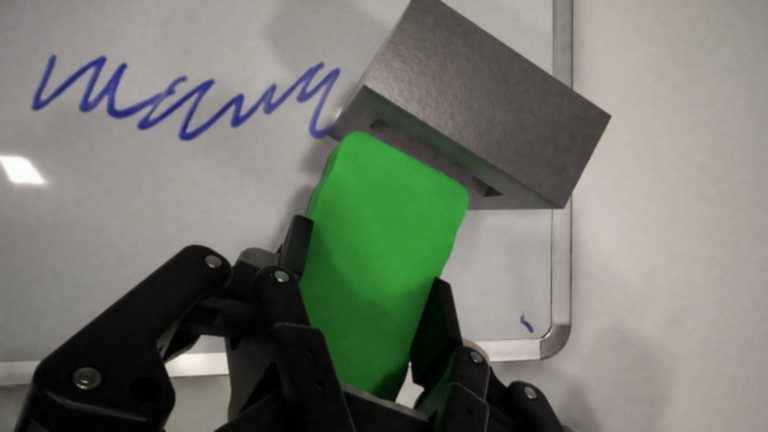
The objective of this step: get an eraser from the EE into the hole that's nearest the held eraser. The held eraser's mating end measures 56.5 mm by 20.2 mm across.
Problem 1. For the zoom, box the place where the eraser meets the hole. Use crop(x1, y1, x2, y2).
crop(210, 40, 600, 430)
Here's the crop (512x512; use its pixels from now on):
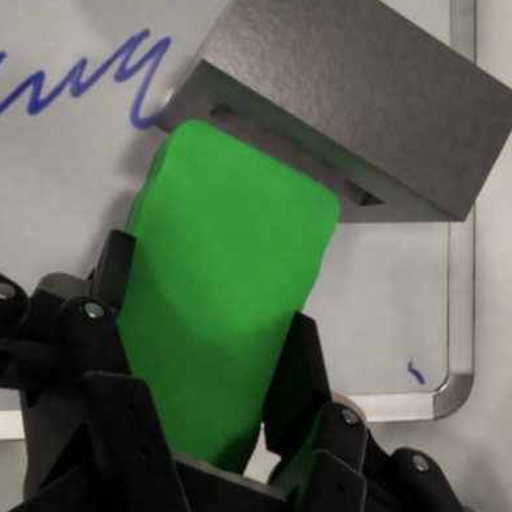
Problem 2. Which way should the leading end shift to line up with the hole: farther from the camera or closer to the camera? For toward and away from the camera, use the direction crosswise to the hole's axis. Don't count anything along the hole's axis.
Farther
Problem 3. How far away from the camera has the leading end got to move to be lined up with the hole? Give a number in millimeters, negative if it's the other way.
4.2
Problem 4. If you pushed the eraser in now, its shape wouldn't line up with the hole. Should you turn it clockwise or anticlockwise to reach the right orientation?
Turn it anticlockwise.
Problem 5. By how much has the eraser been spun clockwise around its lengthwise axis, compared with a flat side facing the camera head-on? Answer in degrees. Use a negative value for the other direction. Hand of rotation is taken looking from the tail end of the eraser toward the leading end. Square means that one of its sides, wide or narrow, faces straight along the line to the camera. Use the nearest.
15
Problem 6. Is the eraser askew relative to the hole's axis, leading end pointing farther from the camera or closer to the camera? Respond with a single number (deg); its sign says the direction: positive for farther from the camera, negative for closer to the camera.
10
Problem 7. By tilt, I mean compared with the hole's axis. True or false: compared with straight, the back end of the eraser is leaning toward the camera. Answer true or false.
true
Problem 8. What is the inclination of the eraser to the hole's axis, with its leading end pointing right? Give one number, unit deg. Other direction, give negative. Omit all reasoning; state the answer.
-7
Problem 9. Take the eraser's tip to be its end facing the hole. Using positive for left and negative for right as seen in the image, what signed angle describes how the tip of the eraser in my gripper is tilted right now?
7°
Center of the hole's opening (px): x=295, y=157
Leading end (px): x=257, y=161
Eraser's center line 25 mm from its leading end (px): x=227, y=234
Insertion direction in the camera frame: [0.48, -0.87, 0.09]
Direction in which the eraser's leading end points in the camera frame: [0.36, -0.89, 0.27]
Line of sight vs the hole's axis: 77°
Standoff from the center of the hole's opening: 7.6 mm
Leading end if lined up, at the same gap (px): x=283, y=179
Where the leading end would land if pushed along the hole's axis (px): x=269, y=139
